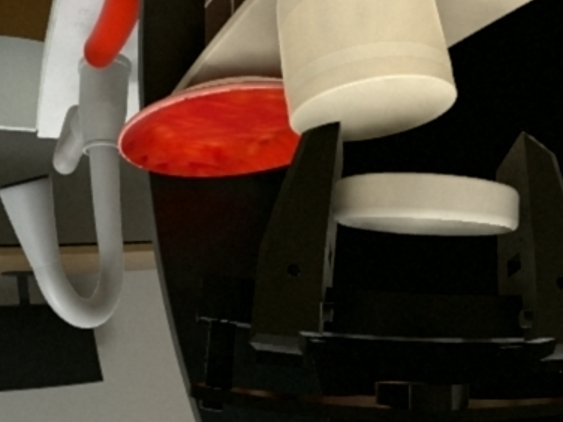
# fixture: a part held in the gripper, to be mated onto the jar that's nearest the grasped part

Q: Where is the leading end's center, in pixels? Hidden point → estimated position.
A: [426, 192]

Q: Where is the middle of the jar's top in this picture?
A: [374, 114]

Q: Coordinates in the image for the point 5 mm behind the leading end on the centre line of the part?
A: [425, 212]

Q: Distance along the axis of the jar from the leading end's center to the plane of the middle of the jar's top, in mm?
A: 18.5 mm

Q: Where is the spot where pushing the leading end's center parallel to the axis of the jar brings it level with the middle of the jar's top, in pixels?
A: [410, 121]

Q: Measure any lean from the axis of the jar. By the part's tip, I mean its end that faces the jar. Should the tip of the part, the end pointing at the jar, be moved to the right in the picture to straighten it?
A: No

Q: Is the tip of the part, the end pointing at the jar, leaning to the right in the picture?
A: Yes

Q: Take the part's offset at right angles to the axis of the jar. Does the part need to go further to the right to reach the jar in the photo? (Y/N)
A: N

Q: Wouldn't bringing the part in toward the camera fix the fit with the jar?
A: Yes
